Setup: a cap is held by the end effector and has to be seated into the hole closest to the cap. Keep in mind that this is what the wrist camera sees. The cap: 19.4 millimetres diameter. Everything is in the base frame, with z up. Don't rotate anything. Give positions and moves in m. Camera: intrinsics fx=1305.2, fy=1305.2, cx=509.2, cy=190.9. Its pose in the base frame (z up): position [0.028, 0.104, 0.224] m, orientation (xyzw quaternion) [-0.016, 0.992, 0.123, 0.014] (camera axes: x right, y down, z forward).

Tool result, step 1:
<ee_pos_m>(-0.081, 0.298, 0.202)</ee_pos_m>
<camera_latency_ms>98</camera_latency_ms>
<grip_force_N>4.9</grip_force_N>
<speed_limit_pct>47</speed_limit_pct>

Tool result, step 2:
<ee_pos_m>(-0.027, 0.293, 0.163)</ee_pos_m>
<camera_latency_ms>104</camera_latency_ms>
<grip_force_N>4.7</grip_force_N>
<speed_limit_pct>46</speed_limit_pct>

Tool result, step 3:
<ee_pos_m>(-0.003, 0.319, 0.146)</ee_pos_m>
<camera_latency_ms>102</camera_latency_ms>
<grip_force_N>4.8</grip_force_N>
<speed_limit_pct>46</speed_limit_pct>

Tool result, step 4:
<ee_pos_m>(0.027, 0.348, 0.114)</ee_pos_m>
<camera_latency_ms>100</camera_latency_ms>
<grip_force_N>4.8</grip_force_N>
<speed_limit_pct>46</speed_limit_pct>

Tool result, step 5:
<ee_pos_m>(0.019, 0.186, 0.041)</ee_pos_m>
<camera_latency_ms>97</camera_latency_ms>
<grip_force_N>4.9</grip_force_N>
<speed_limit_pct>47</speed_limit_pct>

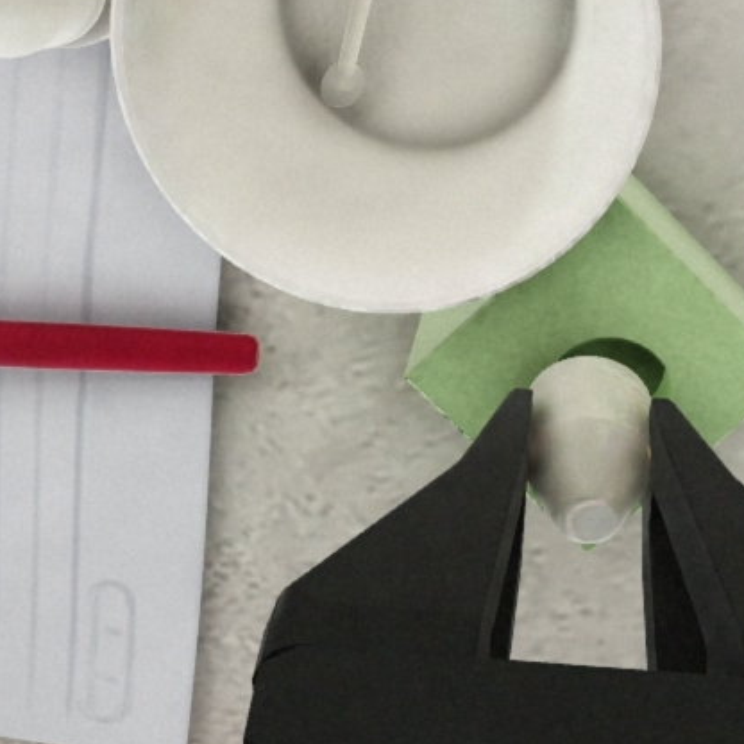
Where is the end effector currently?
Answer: (0.019, 0.186, 0.041)
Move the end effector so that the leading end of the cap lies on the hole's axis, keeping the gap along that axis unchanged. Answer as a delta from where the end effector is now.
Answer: (-0.003, 0.000, 0.000)
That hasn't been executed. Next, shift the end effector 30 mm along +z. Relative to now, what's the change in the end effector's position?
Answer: (0.000, 0.000, 0.030)
